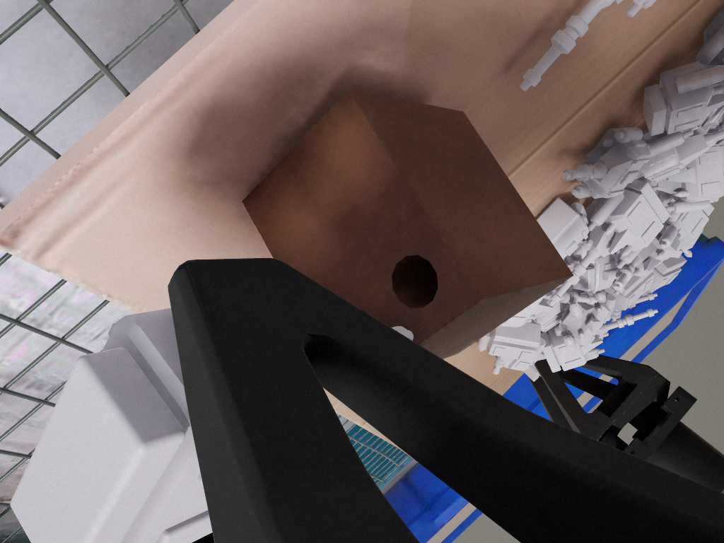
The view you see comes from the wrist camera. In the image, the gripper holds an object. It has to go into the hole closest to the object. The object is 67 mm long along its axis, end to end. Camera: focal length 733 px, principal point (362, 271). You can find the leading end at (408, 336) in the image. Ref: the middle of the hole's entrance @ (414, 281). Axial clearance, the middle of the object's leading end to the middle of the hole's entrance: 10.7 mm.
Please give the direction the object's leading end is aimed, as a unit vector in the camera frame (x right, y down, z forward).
[0.59, -0.09, 0.80]
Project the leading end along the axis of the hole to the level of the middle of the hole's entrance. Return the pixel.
(438, 327)
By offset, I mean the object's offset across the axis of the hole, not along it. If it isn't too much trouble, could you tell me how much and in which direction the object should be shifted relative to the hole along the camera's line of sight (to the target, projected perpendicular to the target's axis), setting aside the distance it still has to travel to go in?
2.7 mm away from the camera
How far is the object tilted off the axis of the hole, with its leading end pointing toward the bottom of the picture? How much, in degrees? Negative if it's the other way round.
0
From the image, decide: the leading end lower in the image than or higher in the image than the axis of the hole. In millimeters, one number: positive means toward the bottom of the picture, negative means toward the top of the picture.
9.3
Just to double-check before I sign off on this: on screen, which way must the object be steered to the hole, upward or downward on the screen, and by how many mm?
Upward, 9.3 mm
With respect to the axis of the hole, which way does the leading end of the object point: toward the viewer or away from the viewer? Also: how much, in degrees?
1° toward
